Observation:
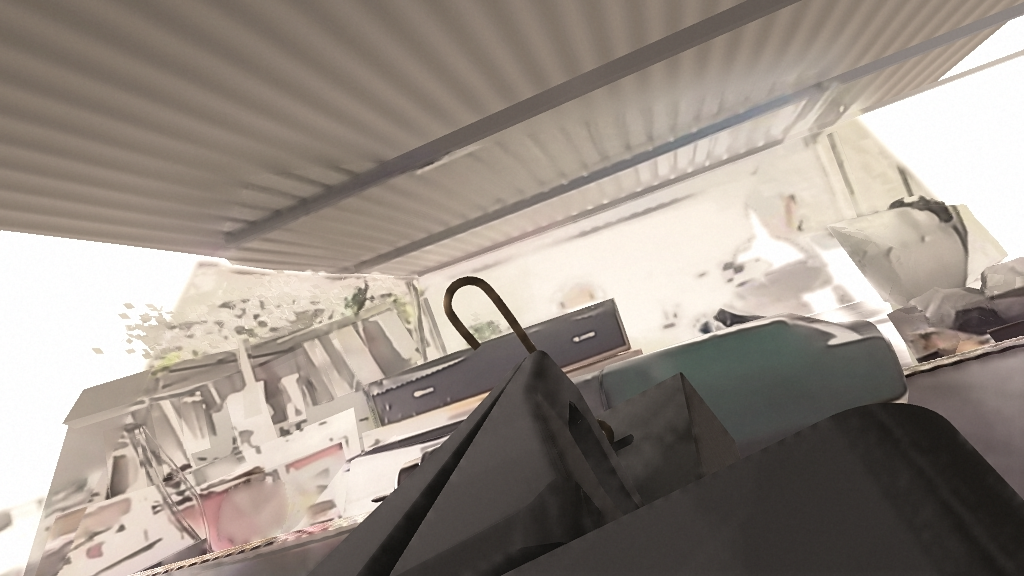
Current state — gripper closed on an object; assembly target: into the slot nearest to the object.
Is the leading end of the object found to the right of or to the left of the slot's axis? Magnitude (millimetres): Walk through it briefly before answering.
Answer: Leading end at (606, 451), slot at (615, 446)
Gap along the axis ≈ 0.4 mm
Pushed straight in, it lands at (607, 452)
Its miss has a component of 9.5 px left
Scale that way ≈ 4.51 px/mm
Offset = 9.5 / 4.51 = 2.1 mm
=> left, 2.1 mm
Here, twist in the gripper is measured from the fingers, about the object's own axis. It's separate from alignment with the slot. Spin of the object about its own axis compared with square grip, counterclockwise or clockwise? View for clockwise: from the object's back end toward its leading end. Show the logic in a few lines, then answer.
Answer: Across its leading end, its midline runs from (595, 459) to (618, 443)
Square in the fingers, that would run from (595, 458) to (618, 445)
So it's rolled about 13° counterclockwise
=> counterclockwise
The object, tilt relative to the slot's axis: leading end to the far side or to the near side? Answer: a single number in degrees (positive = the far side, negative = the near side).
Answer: -11
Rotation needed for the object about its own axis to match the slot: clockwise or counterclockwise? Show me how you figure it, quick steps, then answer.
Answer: Across its leading end, its midline runs from (595, 459) to (618, 443)
Matched to the slot, that would run from (595, 457) to (618, 445)
So it's rolled about 17° counterclockwise
=> clockwise
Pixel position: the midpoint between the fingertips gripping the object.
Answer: (547, 375)
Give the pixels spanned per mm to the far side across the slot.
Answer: 2.6
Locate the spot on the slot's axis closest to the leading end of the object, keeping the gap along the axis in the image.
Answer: (614, 445)
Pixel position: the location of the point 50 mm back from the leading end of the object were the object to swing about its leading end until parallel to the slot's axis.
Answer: (461, 285)
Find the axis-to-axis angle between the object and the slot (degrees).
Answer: 11°
